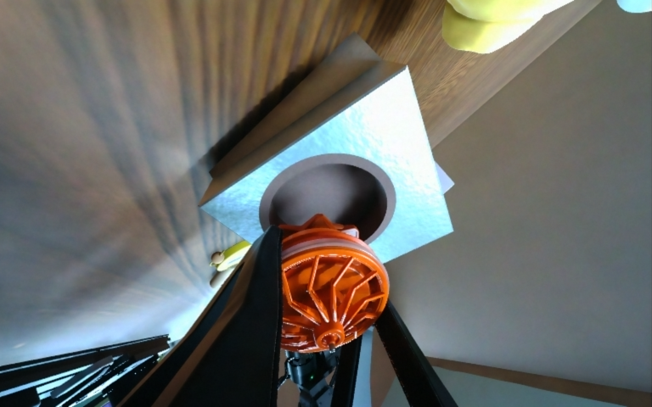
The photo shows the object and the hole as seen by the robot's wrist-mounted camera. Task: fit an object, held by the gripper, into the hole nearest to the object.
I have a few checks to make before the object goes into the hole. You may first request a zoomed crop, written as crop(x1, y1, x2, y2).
crop(130, 50, 480, 400)
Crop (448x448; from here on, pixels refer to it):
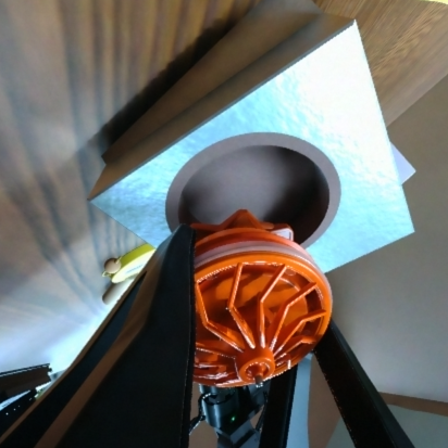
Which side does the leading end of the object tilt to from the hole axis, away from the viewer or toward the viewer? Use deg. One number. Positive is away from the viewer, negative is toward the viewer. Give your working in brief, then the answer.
If it were straight, the object would be seen about 54° from end-on
It's seen about 40° from end-on
Its back end leans 54 - 40 = 14° toward the viewer, so its leading end points away from the viewer
Answer: 14
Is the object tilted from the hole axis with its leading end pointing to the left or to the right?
left
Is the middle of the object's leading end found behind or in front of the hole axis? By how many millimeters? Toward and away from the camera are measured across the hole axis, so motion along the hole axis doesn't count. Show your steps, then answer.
Leading end at (235, 272), hole at (256, 213)
Gap along the axis ≈ 14.1 mm
Pushed straight in, it lands at (232, 243)
Its miss has a component of 25.3 px away from the viewer
Scale that way ≈ 1.83 px/mm
Offset = 25.3 / 1.83 = 13.8 mm
Answer: behind, 13.8 mm
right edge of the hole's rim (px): (329, 200)
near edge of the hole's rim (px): (248, 146)
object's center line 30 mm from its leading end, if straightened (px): (246, 365)
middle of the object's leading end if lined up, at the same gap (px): (262, 241)
